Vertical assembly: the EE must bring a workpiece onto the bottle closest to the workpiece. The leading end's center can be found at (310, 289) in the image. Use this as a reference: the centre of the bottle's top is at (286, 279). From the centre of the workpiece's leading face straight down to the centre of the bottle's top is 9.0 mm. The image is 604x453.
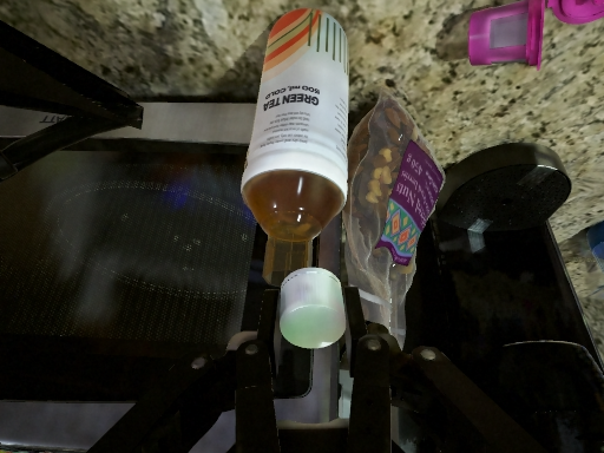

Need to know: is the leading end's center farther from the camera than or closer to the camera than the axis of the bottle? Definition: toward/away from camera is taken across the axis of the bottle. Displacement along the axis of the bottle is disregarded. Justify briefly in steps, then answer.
Leading end at (310, 289), bottle at (286, 279)
Gap along the axis ≈ 9.0 mm
Pushed straight on, it lands at (311, 273)
Its miss has a component of 7.9 px closer to the camera
Scale that way ≈ 0.8 px/mm
Offset = 7.9 / 0.8 = 9.9 mm
Final answer: closer

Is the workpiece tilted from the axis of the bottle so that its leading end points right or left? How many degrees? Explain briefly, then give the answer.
Leading end at (310, 289)
20 mm back along its center line: (311, 321)
If it were straight, that would be at (308, 329)
The difference has a component of 1.4 px right
At about 2.16 px/mm, that's 1.4 / 2.16 = 0.6 mm
Its rear end leans asin(0.6 / 20) = 2° that way, so its leading end points left
Final answer: 2 degrees left

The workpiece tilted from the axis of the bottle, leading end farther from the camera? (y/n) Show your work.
If it were straight, the workpiece would be seen about 68° from end-on
It's seen about 46° from end-on
Its rear end leans 68 - 46 = 22° closer to the camera, so its leading end points farther from the camera
Final answer: yes

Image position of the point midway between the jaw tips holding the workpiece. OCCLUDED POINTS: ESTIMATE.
(311, 302)

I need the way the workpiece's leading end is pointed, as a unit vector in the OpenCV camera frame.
[0.01, -0.60, 0.80]

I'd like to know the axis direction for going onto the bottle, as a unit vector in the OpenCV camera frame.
[0.06, -0.85, 0.52]
